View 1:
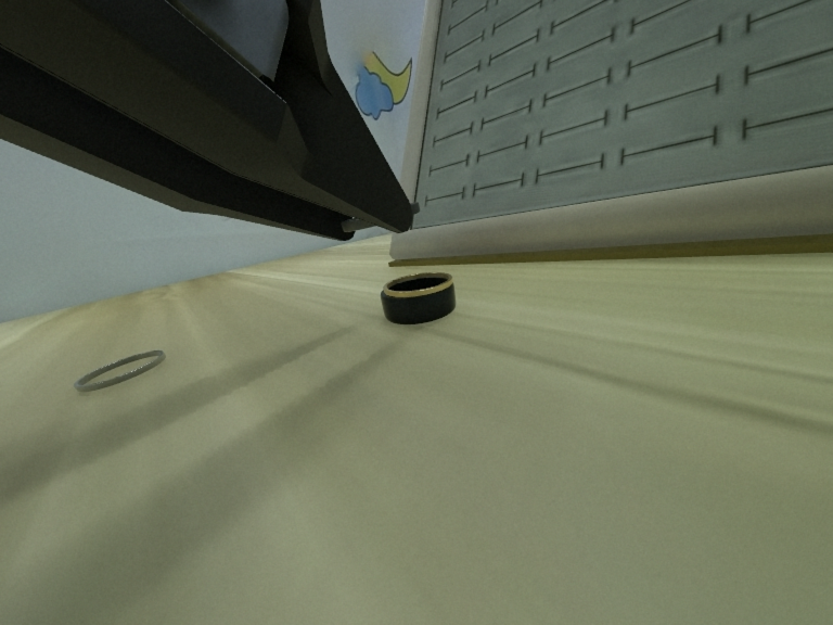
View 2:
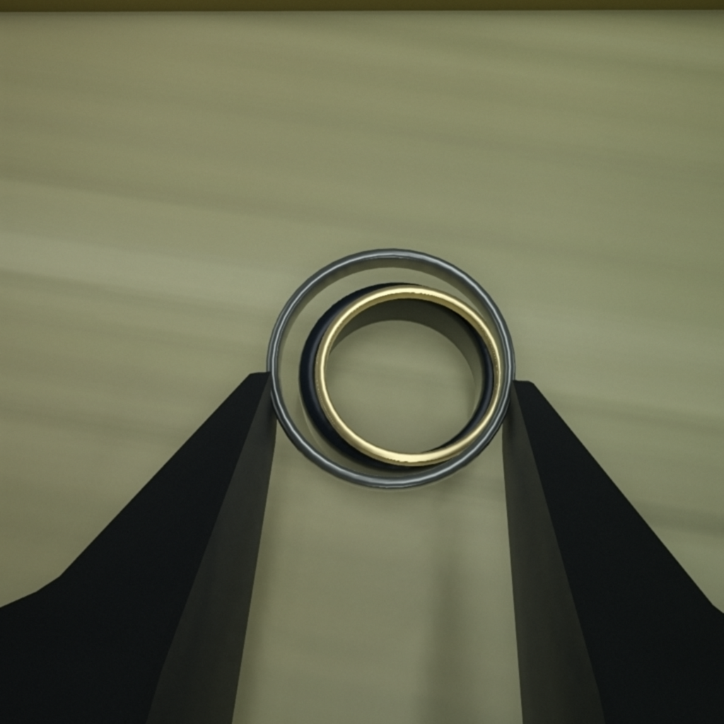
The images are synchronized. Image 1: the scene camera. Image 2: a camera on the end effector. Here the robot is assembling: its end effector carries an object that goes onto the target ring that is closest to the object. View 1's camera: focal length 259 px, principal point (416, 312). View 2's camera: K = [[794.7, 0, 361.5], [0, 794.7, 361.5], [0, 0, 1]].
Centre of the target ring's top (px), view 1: (417, 280)
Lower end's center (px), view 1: (382, 221)
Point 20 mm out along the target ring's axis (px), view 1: (405, 211)
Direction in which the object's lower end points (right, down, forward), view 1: [0.24, 0.88, 0.41]
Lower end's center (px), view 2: (390, 370)
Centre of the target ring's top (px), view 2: (410, 369)
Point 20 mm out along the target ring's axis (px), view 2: (422, 288)
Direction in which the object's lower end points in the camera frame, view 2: [0.03, 0.27, 0.96]
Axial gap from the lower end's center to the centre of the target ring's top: 18.5 mm
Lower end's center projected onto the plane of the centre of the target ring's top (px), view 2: (385, 430)
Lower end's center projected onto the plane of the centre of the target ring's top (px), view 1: (395, 287)
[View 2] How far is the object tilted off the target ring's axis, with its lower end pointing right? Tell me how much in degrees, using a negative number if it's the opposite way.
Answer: 0.7
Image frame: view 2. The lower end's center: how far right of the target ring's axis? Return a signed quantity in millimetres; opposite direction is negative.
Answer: -2.0
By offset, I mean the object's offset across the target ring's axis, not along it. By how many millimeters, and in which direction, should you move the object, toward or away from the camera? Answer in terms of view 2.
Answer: 7.5 mm away from the camera
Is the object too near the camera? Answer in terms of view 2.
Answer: Yes
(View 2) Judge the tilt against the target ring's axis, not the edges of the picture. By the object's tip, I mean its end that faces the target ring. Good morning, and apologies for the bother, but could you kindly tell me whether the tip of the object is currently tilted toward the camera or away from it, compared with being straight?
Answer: Away
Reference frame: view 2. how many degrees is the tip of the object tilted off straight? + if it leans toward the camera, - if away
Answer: -5.7°
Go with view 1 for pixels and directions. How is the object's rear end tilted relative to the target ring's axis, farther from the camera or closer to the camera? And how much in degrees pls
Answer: Closer, 3.4 degrees
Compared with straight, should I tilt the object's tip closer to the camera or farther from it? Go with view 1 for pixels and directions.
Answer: Closer to the camera.
